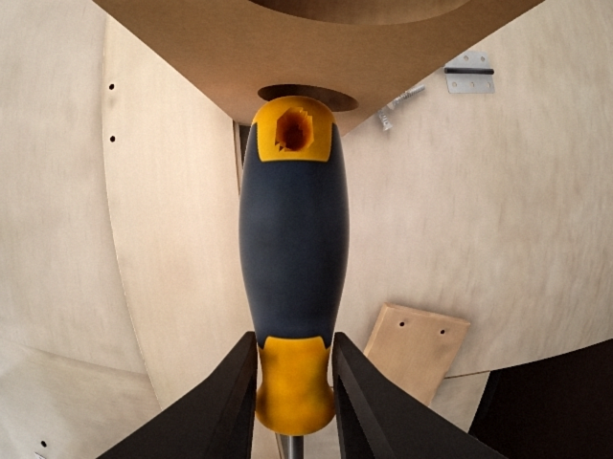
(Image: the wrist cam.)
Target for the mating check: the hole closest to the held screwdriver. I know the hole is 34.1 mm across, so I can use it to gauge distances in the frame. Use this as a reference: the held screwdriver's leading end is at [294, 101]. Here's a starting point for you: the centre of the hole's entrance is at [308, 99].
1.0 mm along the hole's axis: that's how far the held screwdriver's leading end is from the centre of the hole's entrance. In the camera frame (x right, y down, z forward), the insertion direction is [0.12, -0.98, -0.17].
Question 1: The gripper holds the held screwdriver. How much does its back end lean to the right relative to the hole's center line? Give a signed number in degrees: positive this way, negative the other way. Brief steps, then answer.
Leading end at [294, 101]
50 mm back along its center line: [293, 256]
If it were straight, that would be at [276, 251]
The difference has a component of 17.3 px to the right
At about 3.1 px/mm, that's 17.3 / 3.1 = 5.6 mm
Its back end leans asin(5.6 / 50) = 6° that way, so its leading end points to the left
Answer: 6
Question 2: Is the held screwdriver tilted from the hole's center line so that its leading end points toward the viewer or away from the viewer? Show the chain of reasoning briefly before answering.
If it were straight, the held screwdriver would be seen about 77° from end-on
It's seen about 69° from end-on
Its back end leans 77 - 69 = 8° toward the viewer, so its leading end points away from the viewer
Answer: away
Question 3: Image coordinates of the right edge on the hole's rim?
[359, 107]
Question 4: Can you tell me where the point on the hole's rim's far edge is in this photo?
[305, 110]
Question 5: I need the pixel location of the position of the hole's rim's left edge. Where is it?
[256, 94]
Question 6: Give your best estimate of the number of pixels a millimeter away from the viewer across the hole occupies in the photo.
0.7
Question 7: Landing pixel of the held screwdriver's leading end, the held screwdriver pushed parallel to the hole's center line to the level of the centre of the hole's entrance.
[295, 98]
